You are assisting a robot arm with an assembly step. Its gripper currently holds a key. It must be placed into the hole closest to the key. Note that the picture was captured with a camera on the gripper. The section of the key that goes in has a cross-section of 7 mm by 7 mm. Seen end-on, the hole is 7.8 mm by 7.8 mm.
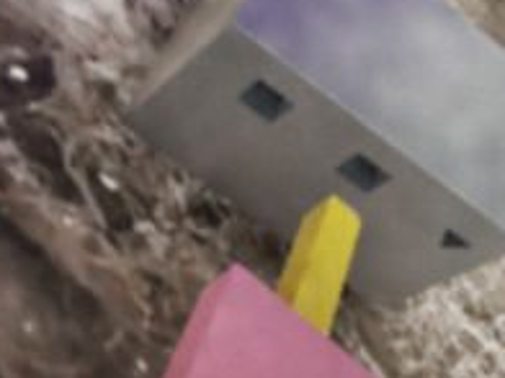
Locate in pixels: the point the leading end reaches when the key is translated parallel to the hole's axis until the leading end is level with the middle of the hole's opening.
(358, 152)
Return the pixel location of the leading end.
(335, 210)
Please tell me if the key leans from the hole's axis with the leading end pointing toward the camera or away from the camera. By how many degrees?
19° away
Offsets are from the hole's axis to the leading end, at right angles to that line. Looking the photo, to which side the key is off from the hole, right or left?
Left
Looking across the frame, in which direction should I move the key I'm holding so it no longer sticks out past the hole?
To the right.
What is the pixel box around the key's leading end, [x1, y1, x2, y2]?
[310, 189, 359, 230]
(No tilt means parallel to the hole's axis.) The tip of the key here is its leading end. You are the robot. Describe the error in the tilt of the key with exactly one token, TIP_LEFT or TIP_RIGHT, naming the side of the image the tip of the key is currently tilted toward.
TIP_LEFT
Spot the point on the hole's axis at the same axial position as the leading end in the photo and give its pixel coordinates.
(340, 231)
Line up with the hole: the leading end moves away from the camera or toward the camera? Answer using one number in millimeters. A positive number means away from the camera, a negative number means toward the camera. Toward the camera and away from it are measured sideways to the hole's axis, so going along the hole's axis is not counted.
5.3
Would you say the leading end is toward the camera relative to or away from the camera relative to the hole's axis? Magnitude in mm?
5.3 mm toward
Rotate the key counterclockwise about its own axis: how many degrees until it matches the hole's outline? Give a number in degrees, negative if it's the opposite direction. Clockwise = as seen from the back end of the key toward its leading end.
1
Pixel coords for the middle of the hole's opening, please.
(362, 173)
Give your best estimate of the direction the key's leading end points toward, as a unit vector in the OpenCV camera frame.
[0.19, -0.50, 0.85]
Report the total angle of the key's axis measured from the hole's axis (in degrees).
19
